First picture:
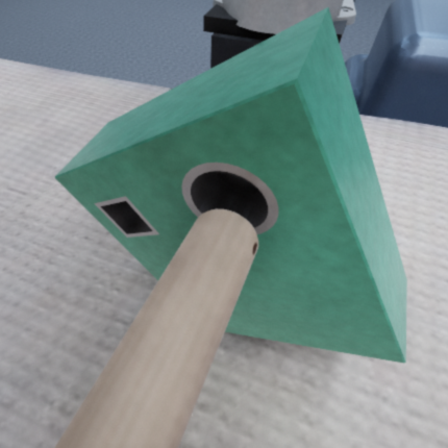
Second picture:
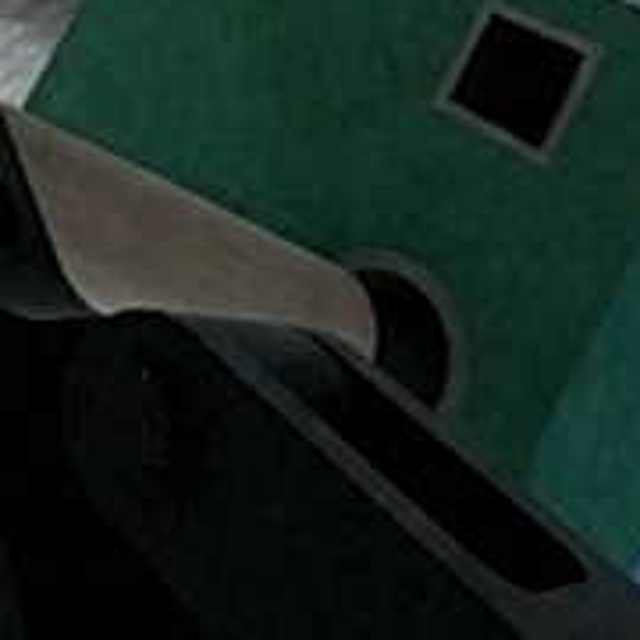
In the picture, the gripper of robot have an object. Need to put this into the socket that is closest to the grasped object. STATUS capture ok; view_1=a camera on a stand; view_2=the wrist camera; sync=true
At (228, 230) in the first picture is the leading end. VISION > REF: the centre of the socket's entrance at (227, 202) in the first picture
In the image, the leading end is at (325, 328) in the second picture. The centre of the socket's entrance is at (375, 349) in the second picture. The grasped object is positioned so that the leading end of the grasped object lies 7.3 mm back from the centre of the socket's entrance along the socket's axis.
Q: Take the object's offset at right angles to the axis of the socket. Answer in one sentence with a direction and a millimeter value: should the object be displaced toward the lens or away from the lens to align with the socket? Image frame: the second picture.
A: It should be displaced 3 mm toward the lens.

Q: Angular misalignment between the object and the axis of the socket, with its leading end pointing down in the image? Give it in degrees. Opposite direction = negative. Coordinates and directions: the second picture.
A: -3

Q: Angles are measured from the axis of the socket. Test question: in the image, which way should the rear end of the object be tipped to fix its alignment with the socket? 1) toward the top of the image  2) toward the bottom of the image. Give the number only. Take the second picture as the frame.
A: 1

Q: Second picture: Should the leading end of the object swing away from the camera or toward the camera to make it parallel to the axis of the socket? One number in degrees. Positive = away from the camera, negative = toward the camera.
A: -5

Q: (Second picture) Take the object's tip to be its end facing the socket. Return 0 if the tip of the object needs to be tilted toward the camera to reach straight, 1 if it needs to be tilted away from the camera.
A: 0
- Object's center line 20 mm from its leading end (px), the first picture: (196, 293)
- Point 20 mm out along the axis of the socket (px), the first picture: (199, 263)
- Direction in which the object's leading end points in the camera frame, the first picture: [0.42, -0.66, 0.62]
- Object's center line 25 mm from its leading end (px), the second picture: (233, 288)
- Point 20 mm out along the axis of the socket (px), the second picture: (297, 305)
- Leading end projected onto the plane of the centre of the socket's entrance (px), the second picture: (353, 343)
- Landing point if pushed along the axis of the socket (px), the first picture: (237, 210)

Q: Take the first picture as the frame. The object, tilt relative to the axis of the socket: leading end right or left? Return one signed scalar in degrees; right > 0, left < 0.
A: 2

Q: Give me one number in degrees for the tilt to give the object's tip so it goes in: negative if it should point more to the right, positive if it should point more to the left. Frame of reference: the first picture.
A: +2°
